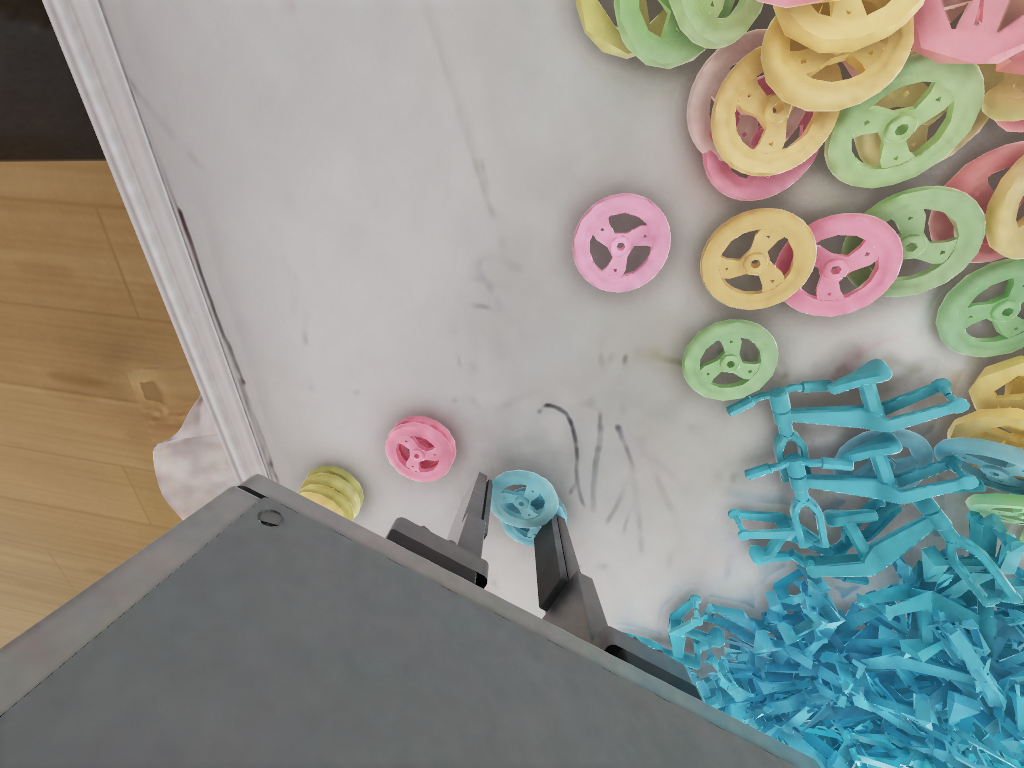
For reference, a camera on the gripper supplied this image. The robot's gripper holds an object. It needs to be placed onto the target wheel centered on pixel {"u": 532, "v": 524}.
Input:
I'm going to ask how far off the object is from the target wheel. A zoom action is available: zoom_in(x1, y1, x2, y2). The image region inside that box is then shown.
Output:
zoom_in(440, 390, 620, 570)
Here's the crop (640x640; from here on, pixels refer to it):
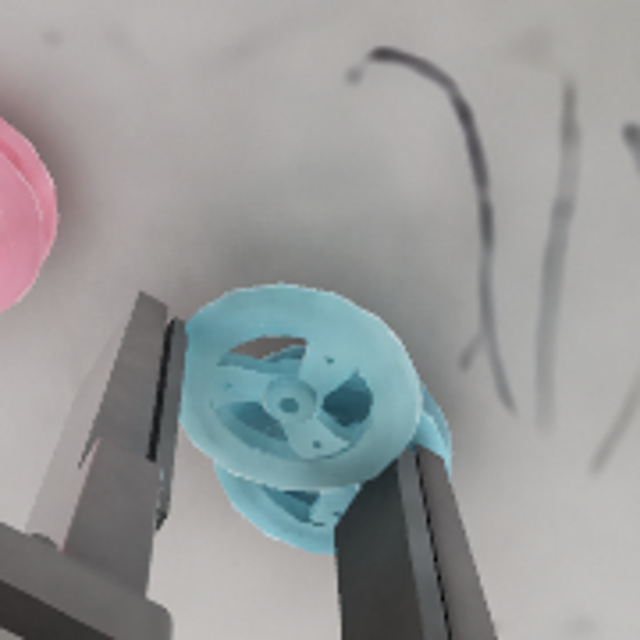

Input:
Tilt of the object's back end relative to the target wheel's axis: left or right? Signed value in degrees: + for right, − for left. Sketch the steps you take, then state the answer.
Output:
Leading end at [295, 376]
10 mm back along its center line: [282, 437]
If it were straight, that would be at [282, 436]
The difference has a component of 0.9 px right
At about 8.72 px/mm, that's 0.9 / 8.72 = 0.1 mm
Its back end leans asin(0.1 / 10) = 1° that way, so its leading end points left
Answer: 1

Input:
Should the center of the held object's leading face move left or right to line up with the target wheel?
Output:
right

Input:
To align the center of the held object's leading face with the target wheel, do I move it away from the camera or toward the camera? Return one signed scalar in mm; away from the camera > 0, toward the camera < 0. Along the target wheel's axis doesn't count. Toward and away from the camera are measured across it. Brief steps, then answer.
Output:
Leading end at [295, 376], target wheel at [327, 477]
Gap along the axis ≈ 1.4 mm
Pushed straight on, it lands at [297, 368]
Its miss has a component of 99.7 px toward the camera
Scale that way ≈ 5.94 px/mm
Offset = 99.7 / 5.94 = 16.8 mm
Answer: 16.8

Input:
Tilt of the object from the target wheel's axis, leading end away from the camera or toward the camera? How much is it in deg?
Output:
0°
